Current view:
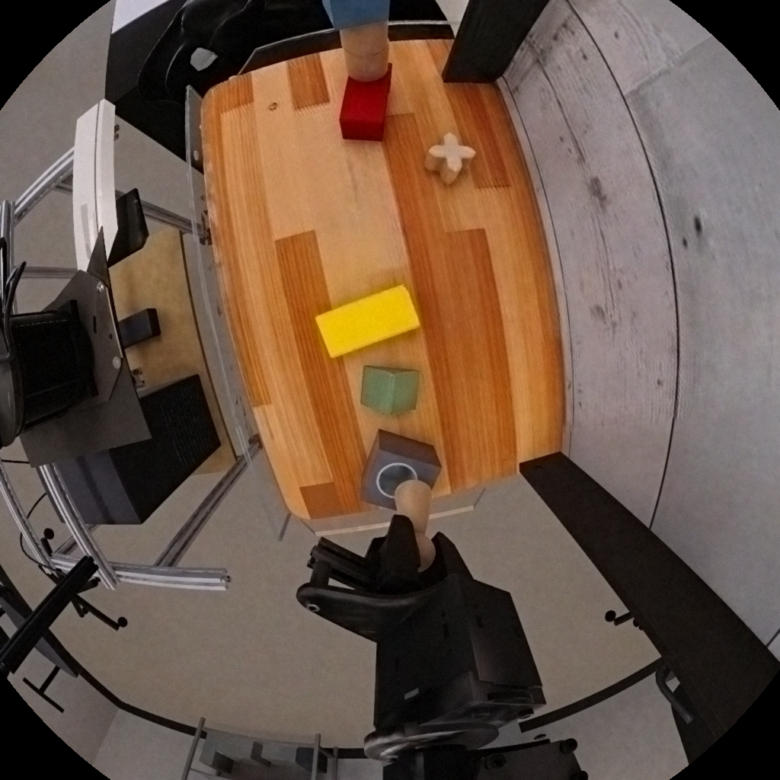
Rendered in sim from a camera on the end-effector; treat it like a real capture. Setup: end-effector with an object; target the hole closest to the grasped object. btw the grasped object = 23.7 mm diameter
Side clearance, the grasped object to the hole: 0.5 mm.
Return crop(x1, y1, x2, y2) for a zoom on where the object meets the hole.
crop(340, 430, 470, 560)
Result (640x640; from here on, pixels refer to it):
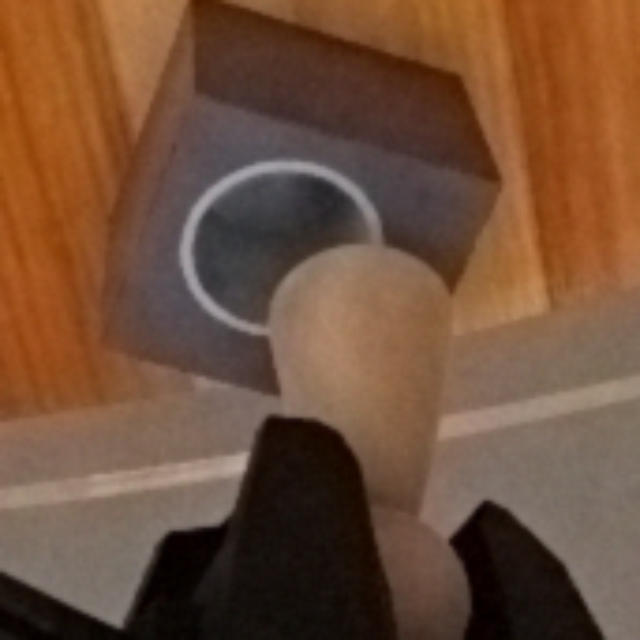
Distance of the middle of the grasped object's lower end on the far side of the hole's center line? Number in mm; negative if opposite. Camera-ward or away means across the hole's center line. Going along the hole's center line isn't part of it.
2
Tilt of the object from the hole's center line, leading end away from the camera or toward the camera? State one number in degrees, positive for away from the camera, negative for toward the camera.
-3.0
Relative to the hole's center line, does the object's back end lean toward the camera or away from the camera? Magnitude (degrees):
away, 3.0 degrees
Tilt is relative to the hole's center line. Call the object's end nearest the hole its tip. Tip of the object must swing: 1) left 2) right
1
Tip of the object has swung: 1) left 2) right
2
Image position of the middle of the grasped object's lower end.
(361, 320)
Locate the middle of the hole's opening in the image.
(282, 251)
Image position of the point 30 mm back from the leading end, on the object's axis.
(366, 474)
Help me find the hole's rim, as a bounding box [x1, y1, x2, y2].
[192, 171, 372, 327]
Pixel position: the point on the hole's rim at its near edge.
(269, 172)
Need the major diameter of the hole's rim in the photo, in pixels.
181 px
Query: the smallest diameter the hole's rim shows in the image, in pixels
155 px
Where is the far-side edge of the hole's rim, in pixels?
(294, 326)
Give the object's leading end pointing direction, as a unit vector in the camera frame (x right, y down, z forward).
[0.04, -0.30, 0.95]
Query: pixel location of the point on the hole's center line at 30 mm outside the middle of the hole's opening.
(296, 372)
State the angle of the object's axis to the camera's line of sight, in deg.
35.7 degrees
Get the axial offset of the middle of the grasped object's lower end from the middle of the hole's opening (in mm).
18 mm
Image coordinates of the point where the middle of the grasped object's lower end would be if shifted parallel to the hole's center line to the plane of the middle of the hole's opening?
(347, 251)
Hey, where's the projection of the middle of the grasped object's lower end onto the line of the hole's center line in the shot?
(290, 321)
